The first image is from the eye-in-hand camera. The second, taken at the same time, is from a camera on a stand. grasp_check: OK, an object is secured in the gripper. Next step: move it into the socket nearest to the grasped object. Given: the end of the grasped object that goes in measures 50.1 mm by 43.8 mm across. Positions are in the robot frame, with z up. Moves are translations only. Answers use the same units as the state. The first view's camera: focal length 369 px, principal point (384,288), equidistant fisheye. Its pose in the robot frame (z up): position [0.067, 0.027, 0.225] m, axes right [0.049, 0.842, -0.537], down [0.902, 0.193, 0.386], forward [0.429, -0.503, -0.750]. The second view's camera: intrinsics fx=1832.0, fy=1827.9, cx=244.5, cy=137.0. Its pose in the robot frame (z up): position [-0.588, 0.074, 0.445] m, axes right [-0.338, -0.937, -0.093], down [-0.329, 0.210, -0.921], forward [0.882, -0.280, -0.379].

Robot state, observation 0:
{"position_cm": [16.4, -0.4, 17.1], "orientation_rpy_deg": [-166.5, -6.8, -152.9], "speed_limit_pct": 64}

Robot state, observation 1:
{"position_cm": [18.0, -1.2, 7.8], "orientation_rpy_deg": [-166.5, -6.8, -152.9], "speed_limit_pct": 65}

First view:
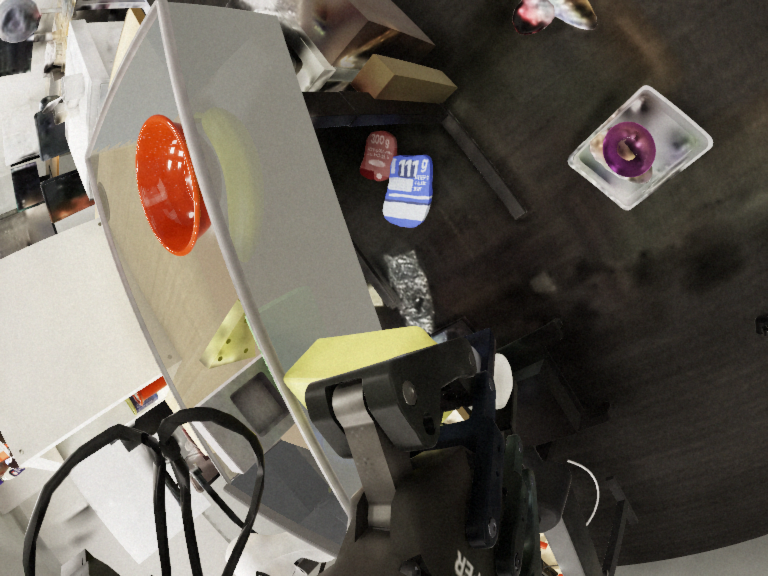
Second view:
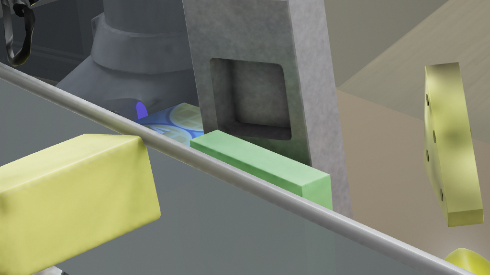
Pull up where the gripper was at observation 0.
[16.4, -0.4, 17.1]
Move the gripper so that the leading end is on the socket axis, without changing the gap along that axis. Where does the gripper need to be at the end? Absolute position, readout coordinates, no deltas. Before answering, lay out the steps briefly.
Now at [18.0, -1.2, 7.8]
Move by [0.6, 0.4, -0.4]
x: 18.0 + 0.6 = 18.6
y: -1.2 + 0.4 = -0.8
z: 7.8 - 0.4 = 7.4
So: [18.6, -0.8, 7.4]
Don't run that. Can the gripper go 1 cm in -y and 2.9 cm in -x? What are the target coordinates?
[15.1, -2.2, 7.8]
